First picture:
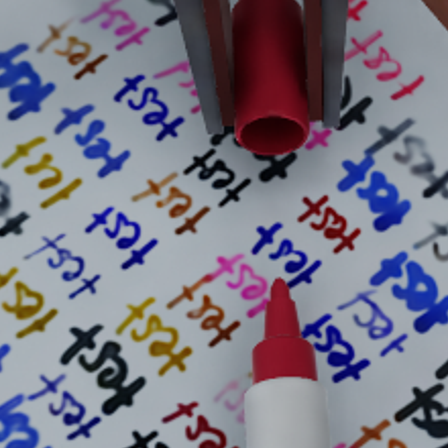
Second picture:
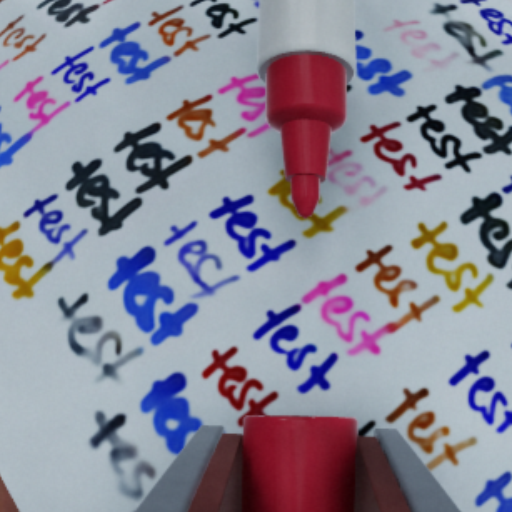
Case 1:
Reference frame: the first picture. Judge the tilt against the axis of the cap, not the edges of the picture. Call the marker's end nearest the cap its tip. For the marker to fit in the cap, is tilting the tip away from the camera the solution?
No
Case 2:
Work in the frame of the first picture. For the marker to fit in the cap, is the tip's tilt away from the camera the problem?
Yes
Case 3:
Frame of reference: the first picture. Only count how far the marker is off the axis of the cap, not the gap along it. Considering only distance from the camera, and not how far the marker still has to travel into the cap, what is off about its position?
It is too far from the camera
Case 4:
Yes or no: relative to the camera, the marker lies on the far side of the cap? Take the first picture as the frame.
Yes
